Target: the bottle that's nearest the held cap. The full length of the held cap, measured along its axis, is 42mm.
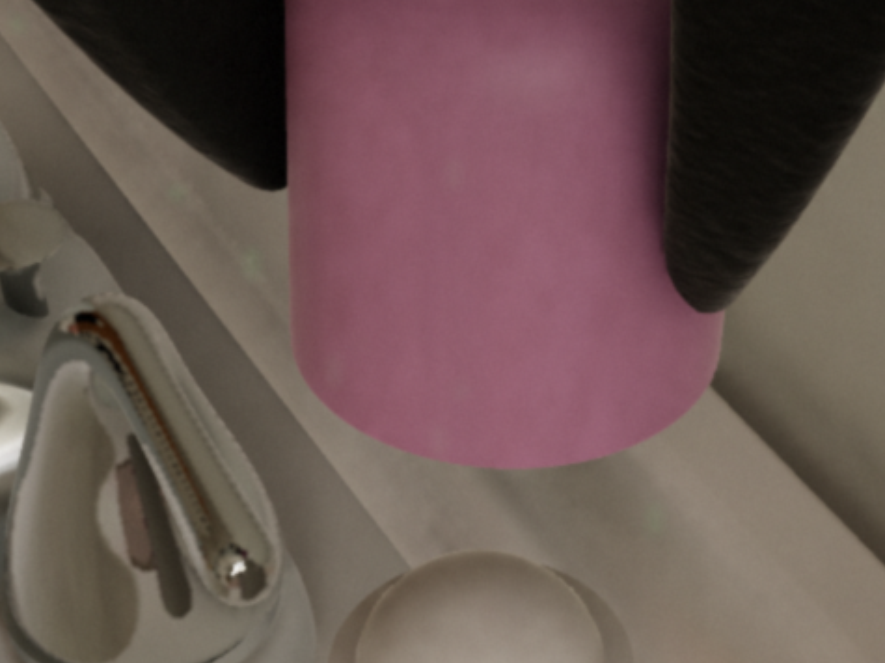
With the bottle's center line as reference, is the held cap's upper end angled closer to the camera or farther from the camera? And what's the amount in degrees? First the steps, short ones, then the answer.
If it were straight, the held cap would be seen about 48° from end-on
It's seen about 53° from end-on
Its upper end leans 53 - 48 = 5° farther from the camera, so its lower end points closer to the camera
Answer: Farther, 5 degrees
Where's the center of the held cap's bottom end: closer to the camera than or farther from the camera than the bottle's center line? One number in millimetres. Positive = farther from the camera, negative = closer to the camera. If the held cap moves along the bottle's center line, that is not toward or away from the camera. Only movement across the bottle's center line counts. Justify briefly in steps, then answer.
Lower end at (503, 333), bottle at (475, 590)
Gap along the axis ≈ 31.5 mm
Pushed straight on, it lands at (512, 580)
Its miss has a component of 8.8 px farther from the camera
Scale that way ≈ 7.73 px/mm
Offset = 8.8 / 7.73 = 1.1 mm
Answer: 1.1
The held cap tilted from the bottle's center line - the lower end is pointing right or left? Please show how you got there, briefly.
Lower end at (503, 333)
30 mm back along its center line: (519, 20)
If it were straight, that would be at (493, 38)
The difference has a component of 27.5 px right
At about 13.09 px/mm, that's 27.5 / 13.09 = 2.1 mm
Its upper end leans asin(2.1 / 30) = 4° that way, so its lower end points left
Answer: Left
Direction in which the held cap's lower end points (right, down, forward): [0.02, 0.73, 0.68]
